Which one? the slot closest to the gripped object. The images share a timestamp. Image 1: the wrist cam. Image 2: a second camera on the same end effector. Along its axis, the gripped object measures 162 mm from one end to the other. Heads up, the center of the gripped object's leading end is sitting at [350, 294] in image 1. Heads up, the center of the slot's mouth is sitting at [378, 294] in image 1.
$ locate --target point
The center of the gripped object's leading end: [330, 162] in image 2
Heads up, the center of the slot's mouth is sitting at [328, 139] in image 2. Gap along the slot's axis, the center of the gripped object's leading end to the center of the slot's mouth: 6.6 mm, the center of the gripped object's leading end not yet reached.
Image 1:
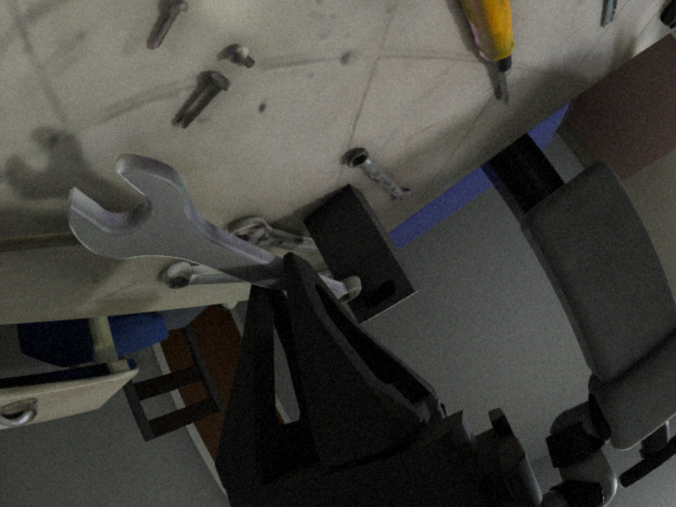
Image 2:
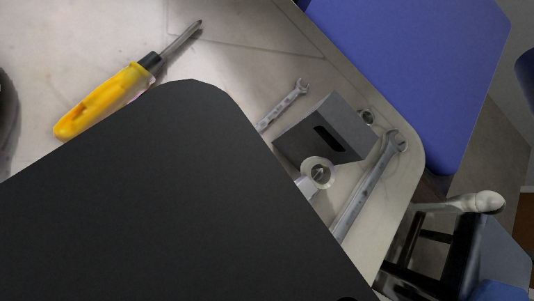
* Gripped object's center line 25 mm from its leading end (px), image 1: [334, 288]
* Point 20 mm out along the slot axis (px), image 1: [367, 297]
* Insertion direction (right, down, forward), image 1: [0.45, 0.03, 0.89]
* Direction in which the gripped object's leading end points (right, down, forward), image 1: [0.40, 0.27, 0.88]
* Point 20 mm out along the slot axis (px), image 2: [312, 160]
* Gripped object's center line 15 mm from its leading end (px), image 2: [314, 175]
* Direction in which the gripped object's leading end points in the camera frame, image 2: [0.79, -0.58, 0.19]
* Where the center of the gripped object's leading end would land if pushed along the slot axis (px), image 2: [334, 156]
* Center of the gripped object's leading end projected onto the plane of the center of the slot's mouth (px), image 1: [354, 293]

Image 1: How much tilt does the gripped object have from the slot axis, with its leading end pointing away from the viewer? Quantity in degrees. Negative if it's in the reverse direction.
6

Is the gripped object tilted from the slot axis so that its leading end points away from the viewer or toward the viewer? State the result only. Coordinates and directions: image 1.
Away

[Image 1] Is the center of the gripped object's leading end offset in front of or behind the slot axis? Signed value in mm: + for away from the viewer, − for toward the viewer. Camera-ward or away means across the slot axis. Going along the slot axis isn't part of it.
16

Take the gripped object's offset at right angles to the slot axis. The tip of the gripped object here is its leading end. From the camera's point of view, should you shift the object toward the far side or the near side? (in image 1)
The near side

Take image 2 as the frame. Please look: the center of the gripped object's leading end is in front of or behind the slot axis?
Behind

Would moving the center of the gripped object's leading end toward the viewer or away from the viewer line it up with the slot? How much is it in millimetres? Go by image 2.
13 mm toward
